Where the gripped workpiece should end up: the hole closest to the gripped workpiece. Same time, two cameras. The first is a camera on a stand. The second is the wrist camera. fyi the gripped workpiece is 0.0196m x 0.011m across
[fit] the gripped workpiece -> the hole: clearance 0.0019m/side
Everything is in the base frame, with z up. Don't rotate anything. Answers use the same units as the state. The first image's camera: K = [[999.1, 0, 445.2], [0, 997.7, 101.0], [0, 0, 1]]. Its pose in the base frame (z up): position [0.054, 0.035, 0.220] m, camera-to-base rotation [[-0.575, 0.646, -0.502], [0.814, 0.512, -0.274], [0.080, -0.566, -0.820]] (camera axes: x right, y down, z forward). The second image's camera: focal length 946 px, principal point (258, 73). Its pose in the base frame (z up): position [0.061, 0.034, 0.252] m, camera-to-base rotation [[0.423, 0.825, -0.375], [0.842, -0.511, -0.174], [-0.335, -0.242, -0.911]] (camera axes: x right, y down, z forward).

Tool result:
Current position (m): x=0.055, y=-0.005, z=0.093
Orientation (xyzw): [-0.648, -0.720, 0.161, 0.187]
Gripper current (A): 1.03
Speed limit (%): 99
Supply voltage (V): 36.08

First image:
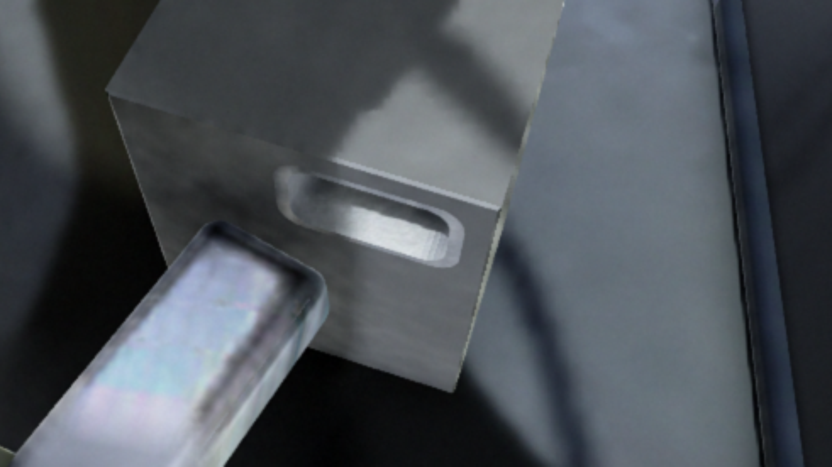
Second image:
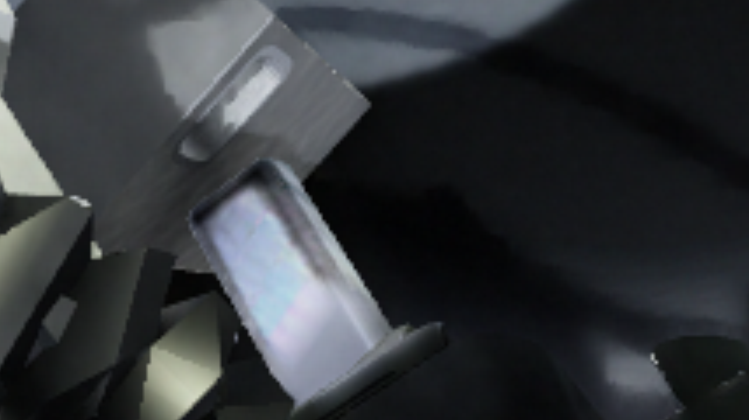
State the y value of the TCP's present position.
-0.005 m

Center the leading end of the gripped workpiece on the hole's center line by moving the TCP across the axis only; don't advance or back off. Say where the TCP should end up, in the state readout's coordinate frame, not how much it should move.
x=0.052, y=0.004, z=0.093
